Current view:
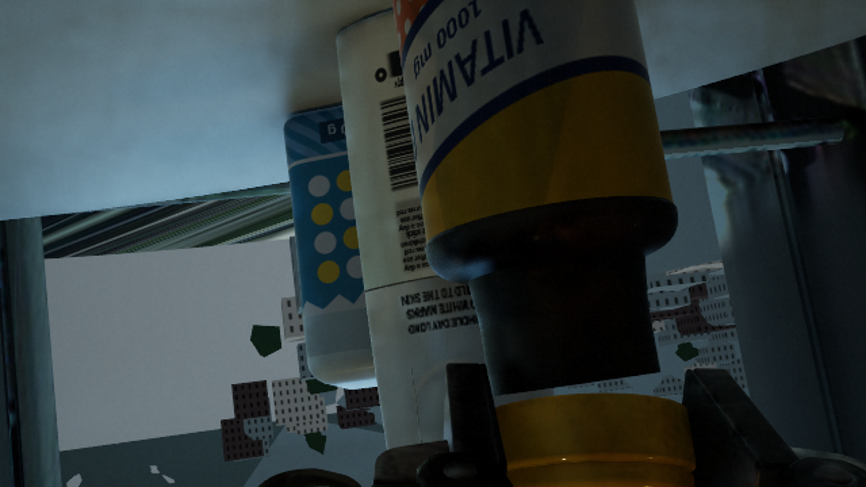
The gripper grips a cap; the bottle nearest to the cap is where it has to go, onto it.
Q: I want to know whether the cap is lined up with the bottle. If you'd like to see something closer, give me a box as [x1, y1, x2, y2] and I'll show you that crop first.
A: [400, 187, 700, 487]
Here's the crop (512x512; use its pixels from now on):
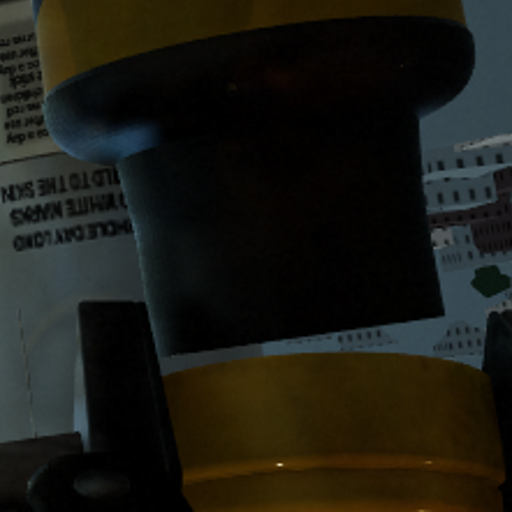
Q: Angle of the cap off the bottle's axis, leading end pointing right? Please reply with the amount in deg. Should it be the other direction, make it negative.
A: +4
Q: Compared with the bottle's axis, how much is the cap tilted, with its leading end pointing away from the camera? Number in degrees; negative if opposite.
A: +15
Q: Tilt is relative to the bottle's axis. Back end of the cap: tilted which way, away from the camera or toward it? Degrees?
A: Toward the camera, 15°
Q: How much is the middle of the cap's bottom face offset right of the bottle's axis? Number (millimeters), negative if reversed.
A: -0.6
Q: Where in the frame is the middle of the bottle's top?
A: [298, 338]
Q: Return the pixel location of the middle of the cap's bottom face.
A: [302, 399]
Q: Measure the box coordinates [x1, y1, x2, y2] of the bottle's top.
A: [153, 318, 446, 358]
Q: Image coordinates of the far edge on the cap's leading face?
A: [306, 437]
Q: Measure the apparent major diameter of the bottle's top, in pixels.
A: 296 px
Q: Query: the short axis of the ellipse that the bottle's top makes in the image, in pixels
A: 4 px
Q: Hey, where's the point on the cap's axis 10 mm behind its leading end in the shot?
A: [311, 493]
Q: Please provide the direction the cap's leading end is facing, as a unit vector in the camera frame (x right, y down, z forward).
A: [-0.02, -0.91, 0.41]
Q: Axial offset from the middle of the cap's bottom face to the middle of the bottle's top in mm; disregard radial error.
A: 6.5 mm
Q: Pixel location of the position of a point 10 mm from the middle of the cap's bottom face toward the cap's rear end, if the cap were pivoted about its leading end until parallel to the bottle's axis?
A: [318, 494]
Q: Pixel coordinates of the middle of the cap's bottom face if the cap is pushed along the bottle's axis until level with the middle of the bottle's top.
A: [293, 339]
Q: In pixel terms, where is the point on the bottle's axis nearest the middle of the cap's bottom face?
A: [308, 399]
